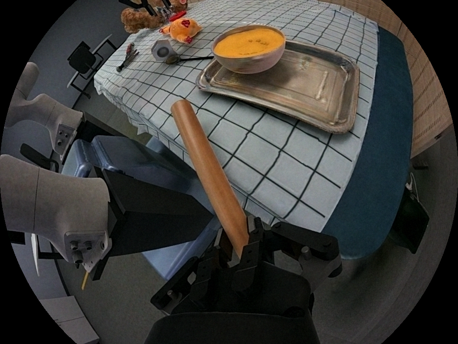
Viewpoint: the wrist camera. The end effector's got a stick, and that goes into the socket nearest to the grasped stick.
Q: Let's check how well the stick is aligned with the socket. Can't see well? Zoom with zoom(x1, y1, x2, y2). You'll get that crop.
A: zoom(100, 10, 280, 190)
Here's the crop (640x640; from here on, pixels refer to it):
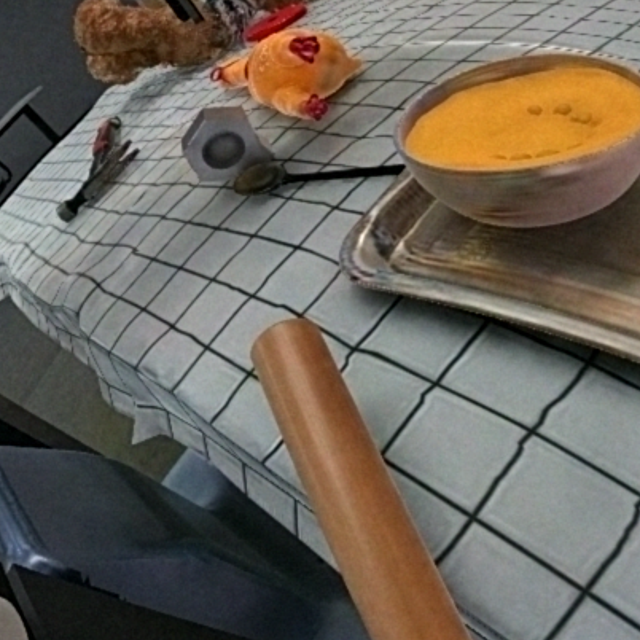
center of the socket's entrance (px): (223, 150)
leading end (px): (284, 342)
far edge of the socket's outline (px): (228, 168)
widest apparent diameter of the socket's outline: 45 px
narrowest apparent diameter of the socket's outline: 37 px
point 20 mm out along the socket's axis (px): (226, 159)
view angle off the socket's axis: 20°
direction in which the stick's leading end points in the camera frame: [-0.44, -0.88, 0.15]
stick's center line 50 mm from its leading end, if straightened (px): (318, 440)
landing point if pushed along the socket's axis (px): (220, 138)

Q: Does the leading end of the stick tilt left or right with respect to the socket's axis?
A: left

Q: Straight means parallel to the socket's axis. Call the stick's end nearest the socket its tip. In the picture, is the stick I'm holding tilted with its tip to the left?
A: Yes

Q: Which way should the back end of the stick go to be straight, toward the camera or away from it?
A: Toward the camera, by 12°.

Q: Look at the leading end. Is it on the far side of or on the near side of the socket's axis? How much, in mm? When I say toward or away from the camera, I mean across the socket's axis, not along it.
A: near side, 10 mm
